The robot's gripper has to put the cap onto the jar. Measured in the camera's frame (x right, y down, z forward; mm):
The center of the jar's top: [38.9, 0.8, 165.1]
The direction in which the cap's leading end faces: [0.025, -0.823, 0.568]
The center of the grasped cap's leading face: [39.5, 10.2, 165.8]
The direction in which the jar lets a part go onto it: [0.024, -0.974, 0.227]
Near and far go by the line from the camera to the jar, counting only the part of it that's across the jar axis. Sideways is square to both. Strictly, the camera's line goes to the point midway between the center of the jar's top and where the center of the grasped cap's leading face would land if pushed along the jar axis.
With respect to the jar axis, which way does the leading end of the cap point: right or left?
Left
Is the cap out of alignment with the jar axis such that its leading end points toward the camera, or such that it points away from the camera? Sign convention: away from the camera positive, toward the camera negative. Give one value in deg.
+21
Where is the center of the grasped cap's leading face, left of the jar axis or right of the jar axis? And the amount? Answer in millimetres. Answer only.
0.1 mm right
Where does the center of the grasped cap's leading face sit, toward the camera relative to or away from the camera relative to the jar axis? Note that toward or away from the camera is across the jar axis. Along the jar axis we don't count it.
Away
